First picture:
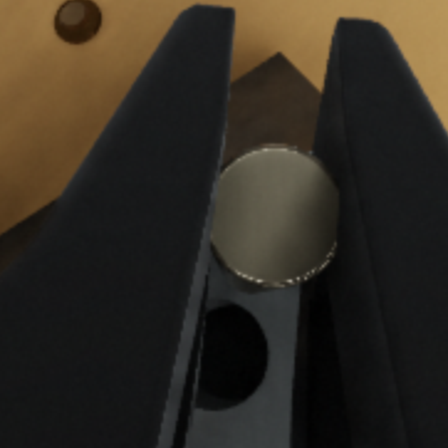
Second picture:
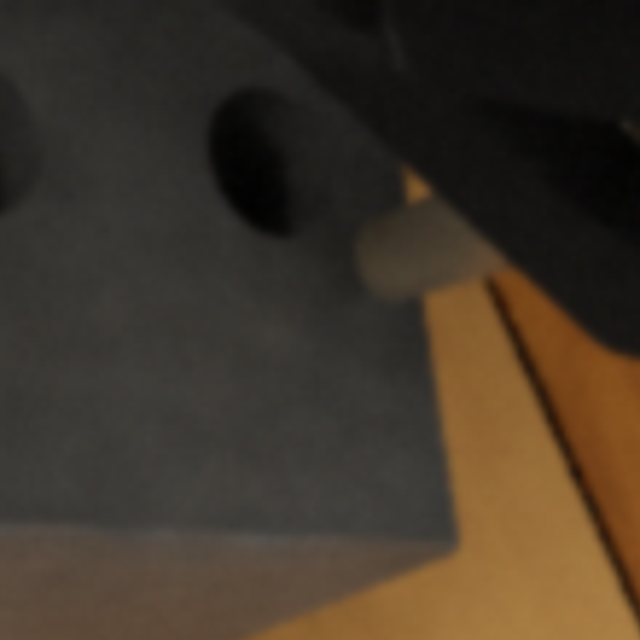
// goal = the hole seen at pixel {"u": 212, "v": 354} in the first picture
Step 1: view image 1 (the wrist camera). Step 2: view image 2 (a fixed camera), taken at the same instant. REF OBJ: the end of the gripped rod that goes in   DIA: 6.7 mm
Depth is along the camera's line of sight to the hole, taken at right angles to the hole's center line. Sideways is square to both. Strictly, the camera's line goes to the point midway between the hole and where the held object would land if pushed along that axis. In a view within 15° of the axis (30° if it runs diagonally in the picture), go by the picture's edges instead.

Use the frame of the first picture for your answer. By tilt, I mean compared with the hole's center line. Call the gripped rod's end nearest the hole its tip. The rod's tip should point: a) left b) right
b
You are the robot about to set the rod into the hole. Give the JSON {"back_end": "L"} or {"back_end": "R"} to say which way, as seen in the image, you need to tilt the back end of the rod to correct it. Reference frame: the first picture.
{"back_end": "L"}
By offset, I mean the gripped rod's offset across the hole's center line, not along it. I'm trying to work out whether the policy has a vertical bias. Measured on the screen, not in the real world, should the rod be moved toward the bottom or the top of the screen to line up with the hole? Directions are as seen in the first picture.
Bottom
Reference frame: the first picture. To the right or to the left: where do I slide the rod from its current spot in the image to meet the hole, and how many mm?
To the left, 3.4 mm
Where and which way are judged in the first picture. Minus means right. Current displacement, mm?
-3.4 mm
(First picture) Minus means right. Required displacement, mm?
3.4 mm
